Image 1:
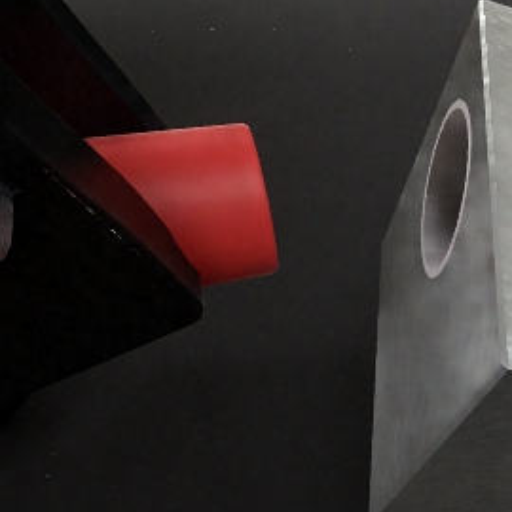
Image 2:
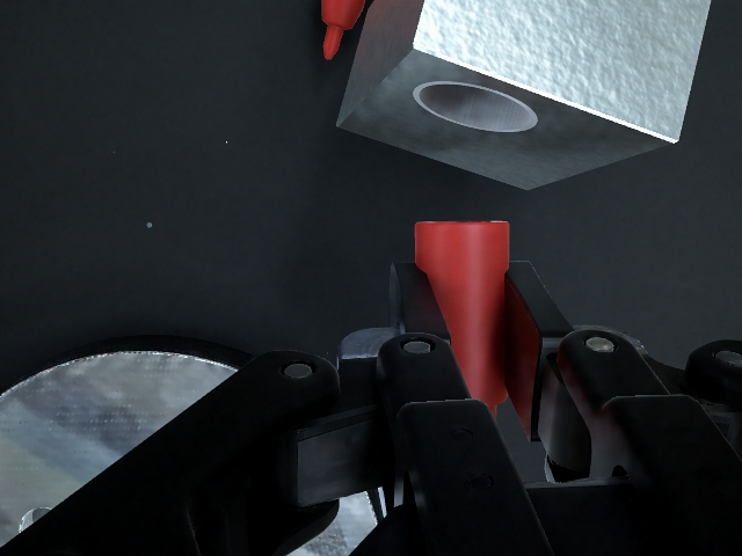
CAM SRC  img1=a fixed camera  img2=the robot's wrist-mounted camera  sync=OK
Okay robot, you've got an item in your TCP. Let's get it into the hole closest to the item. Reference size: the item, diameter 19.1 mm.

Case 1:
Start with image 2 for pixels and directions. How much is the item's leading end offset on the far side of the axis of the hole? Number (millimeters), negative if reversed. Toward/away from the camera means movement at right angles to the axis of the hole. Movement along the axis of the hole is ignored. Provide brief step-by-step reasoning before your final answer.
Image 2: leading end at [461, 221], hole at [474, 108]
Image 1: leading end at [262, 198], hole at [443, 188]
Let g be the gap along the axis, d the offset away from image 2's camera, and s the offset to the right in image 2
s ≈ 3.3 mm
In image 2 it looks 22.5 mm out along the axis: 0.95 g + 0.32 d = 22.5
In image 1 it looks 5.1 mm across the axis (down is positive): 0.83 d + 0.56 s = 5.1
Solving: g = 22.4 mm, d = 3.9 mm
Answer: 3.9
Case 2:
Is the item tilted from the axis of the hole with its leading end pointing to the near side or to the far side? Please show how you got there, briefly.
If it were straight, the item would be seen about 79° from end-on
It's seen about 91° from end-on
Its rear end leans 91 - 79 = 12° to the far side, so its leading end points to the near side
Answer: near side
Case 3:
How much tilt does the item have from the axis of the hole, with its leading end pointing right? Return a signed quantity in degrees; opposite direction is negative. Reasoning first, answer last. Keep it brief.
Leading end at [461, 221]
30 mm back along its center line: [462, 366]
If it were straight, that would be at [424, 364]
The difference has a component of 37.4 px right
At about 4.94 px/mm, that's 37.4 / 4.94 = 7.6 mm
Its rear end leans asin(7.6 / 30) = 15° that way, so its leading end points left
Answer: -15
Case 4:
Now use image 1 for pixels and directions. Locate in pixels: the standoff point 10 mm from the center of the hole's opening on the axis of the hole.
[370, 176]
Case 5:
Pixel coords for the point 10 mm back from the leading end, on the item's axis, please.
[168, 212]
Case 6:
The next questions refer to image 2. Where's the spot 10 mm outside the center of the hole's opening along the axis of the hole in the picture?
[462, 154]
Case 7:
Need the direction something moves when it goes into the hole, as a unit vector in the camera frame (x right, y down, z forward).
[0.26, -0.96, 0.10]
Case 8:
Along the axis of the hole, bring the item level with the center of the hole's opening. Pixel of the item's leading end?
[488, 118]
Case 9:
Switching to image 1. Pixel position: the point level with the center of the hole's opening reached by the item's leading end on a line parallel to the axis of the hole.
[438, 224]
